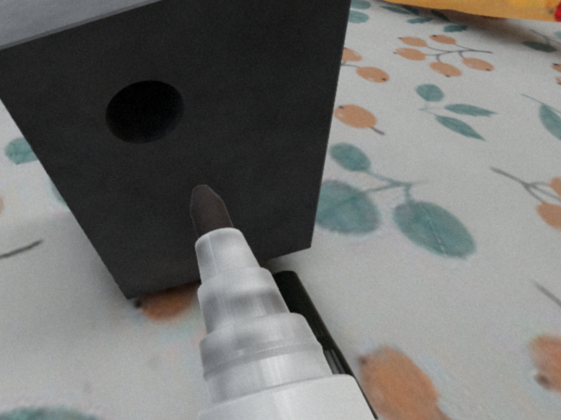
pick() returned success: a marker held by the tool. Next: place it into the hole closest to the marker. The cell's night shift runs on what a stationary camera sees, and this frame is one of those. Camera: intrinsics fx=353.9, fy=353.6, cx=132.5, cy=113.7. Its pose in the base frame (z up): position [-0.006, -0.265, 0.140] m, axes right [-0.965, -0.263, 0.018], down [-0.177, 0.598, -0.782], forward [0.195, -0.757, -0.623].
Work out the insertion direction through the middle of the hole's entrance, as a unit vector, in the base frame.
[0.42, -0.91, 0.00]
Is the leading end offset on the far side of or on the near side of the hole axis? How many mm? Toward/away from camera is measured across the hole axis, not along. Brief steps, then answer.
Leading end at (199, 188), hole at (145, 114)
Gap along the axis ≈ 27.1 mm
Pushed straight in, it lands at (160, 89)
Its miss has a component of 18.5 px to the near side
Scale that way ≈ 3.58 px/mm
Offset = 18.5 / 3.58 = 5.2 mm
So: 5.2 mm to the near side
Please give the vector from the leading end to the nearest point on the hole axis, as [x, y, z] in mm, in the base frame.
[2.8, 1.3, -6.5]
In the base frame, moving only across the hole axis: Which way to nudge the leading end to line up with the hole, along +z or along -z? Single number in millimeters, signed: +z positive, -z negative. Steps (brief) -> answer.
Move right ≈ -5.0 mm, along [-0.86, -0.39, 0.31]
Move to the far side ≈ 5.2 mm, along [-0.28, -0.13, -0.95]
z: -5.0 × 0.31 + 5.2 × -0.95 = -6.5 mm
So: -6.5
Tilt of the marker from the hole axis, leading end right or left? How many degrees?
2 deg right
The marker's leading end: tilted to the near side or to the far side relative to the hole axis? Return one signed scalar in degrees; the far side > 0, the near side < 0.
-5
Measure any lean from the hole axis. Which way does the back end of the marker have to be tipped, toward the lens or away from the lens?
Toward the lens
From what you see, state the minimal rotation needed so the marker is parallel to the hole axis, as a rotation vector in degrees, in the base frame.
[4, 2, 0]
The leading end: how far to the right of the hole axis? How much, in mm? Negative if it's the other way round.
5.0
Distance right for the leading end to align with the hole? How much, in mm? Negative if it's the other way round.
-5.0
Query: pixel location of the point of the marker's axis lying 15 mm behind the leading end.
(235, 288)
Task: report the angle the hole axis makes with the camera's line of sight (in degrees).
40
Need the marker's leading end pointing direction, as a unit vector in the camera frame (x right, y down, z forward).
[-0.16, -0.68, 0.71]
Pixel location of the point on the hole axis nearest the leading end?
(176, 215)
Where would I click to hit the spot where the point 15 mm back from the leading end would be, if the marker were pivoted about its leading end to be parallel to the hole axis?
(237, 284)
